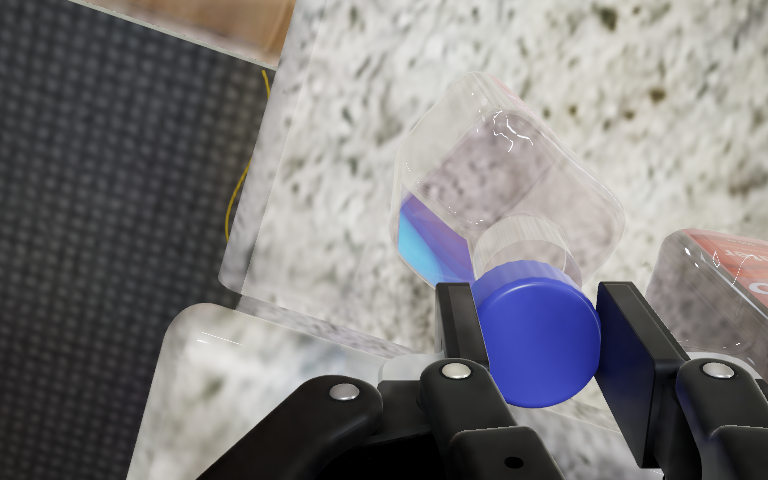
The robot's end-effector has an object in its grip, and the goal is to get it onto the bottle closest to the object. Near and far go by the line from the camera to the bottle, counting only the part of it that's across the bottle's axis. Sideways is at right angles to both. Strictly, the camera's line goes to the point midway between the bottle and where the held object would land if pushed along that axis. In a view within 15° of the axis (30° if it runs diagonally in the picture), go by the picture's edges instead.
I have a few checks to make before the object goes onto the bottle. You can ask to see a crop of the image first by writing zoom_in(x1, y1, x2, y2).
zoom_in(340, 170, 610, 440)
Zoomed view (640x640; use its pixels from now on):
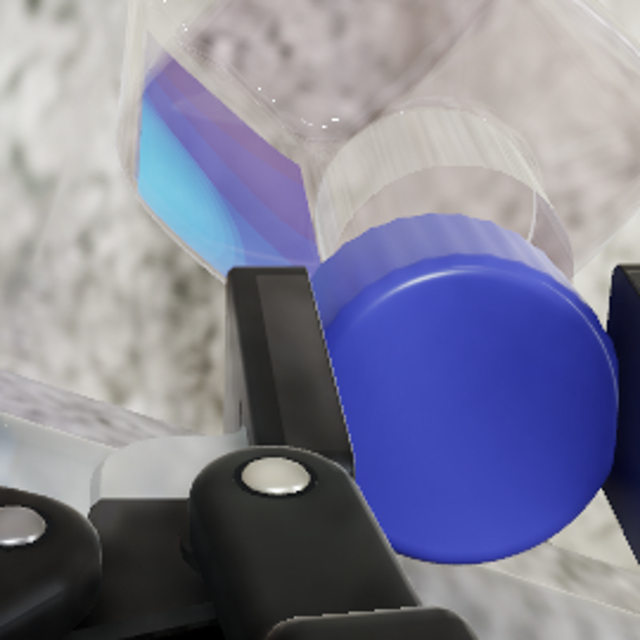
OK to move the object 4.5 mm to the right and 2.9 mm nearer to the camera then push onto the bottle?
Not yet. Tilt the object's rear end 4° to the left and 6° further from the camera, pivoting on its leading end. Then make that move, and push it straight on.
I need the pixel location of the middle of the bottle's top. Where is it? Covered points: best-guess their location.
[450, 280]
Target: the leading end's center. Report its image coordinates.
[434, 363]
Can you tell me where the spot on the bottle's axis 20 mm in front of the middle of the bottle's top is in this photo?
[481, 357]
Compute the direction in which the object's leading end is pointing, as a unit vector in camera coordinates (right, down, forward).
[0.01, -0.19, 0.98]
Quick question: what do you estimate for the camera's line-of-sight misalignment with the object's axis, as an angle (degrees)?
20°
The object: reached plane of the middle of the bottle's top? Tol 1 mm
No
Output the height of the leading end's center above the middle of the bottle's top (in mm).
11.9 mm
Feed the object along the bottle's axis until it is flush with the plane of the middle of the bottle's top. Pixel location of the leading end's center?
[419, 317]
